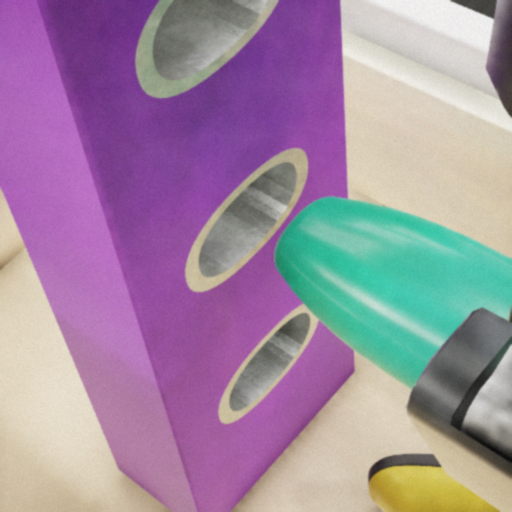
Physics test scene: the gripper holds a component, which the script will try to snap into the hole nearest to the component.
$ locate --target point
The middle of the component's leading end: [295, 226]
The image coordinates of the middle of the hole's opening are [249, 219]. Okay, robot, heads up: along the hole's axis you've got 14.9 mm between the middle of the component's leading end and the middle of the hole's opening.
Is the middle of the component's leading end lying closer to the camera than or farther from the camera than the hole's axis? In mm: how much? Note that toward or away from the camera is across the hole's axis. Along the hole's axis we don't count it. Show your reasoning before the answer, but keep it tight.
Leading end at [295, 226], hole at [249, 219]
Gap along the axis ≈ 14.9 mm
Pushed straight in, it lands at [255, 203]
Its miss has a component of 2.5 px closer to the camera
Scale that way ≈ 1.66 px/mm
Offset = 2.5 / 1.66 = 1.5 mm
Answer: Closer, 1.5 mm
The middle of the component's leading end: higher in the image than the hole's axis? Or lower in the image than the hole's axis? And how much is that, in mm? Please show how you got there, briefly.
Leading end at [295, 226], hole at [249, 219]
Gap along the axis ≈ 14.9 mm
Pushed straight in, it lands at [255, 203]
Its miss has a component of 16.6 px up in the image
Scale that way ≈ 3.45 px/mm
Offset = 16.6 / 3.45 = 4.8 mm
Answer: Higher, 4.8 mm
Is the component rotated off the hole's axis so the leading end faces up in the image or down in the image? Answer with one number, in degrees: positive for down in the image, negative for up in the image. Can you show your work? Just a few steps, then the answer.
Leading end at [295, 226]
30 mm back along its center line: [383, 278]
If it were straight, that would be at [381, 276]
The difference has a component of 0.9 px down in the image
At about 3.7 px/mm, that's 0.9 / 3.7 = 0.2 mm
Its back end leans asin(0.2 / 30) = 0° that way
Answer: 0
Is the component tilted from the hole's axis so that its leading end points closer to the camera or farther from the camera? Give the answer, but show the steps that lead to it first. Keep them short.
If it were straight, the component would be seen about 64° from end-on
It's seen about 67° from end-on
Its back end leans 67 - 64 = 3° farther from the camera, so its leading end points closer to the camera
Answer: Closer
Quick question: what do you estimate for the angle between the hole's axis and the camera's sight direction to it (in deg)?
61 degrees
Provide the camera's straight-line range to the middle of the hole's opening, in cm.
30.7 cm
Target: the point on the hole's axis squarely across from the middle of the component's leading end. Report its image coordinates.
[288, 242]
